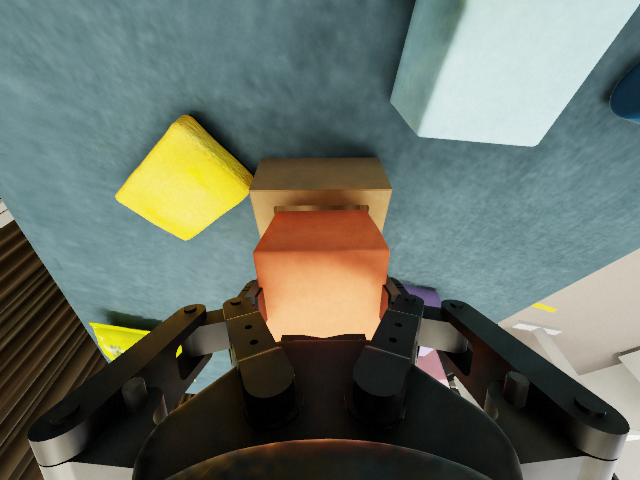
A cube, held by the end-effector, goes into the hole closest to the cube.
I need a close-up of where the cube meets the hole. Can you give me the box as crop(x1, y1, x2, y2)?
crop(170, 160, 410, 400)
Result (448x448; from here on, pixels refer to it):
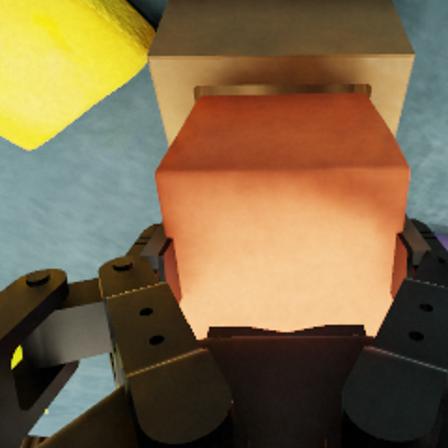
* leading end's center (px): (283, 167)
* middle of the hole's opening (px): (282, 149)
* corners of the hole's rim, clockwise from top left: (192, 85), (372, 83), (352, 199), (211, 200)
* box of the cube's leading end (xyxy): [198, 91, 366, 233]
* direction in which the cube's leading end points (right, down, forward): [0.00, -0.41, 0.91]
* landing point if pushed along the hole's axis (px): (283, 149)
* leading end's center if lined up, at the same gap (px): (282, 168)

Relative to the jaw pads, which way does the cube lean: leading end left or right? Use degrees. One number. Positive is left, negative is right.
0

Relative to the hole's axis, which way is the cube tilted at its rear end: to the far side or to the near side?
near side

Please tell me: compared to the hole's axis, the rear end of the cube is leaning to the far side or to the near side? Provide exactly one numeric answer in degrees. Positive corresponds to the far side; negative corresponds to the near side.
-19

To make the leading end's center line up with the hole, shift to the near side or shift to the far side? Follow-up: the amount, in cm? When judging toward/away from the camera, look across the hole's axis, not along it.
0.02 cm to the far side

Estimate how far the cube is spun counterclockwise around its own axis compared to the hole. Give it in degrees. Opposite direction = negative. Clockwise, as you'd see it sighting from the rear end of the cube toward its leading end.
1

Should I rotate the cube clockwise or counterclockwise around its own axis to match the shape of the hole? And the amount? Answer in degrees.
1 degree clockwise
